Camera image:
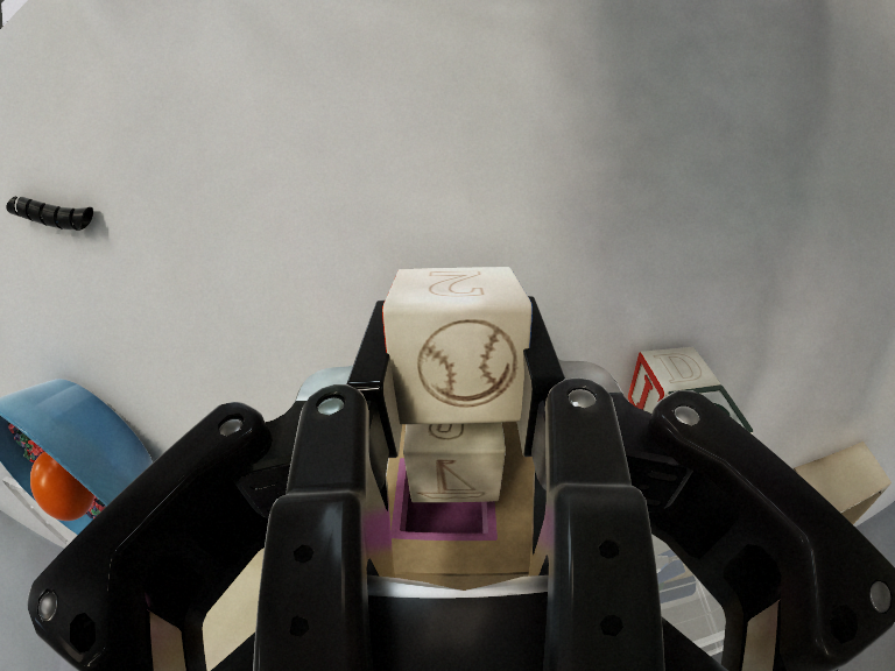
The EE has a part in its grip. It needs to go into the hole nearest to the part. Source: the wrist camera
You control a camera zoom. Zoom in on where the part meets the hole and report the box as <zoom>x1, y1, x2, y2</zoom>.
<zoom>240, 291, 620, 671</zoom>
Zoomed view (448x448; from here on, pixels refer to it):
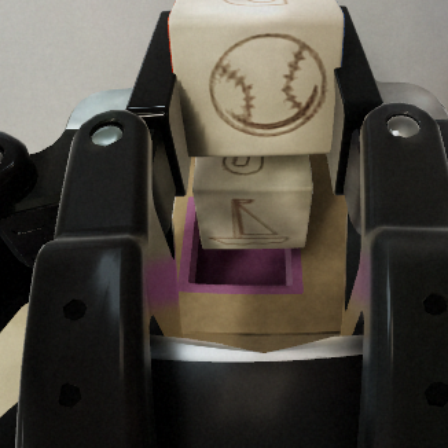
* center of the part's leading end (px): (256, 118)
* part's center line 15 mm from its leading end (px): (255, 58)
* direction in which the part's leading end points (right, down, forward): [0.02, 0.91, 0.42]
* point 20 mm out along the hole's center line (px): (241, 205)
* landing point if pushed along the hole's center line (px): (250, 252)
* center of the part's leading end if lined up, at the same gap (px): (242, 108)
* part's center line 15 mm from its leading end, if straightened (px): (258, 63)
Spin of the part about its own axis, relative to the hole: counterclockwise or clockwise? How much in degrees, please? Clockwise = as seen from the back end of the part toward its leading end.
1° counterclockwise
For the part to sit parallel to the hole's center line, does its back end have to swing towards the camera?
yes
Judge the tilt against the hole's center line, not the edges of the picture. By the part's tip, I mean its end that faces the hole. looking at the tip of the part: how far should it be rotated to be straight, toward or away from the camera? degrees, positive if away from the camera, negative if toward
+9°
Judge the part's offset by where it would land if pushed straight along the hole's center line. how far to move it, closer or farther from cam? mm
farther, 3.4 mm
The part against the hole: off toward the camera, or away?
toward the camera
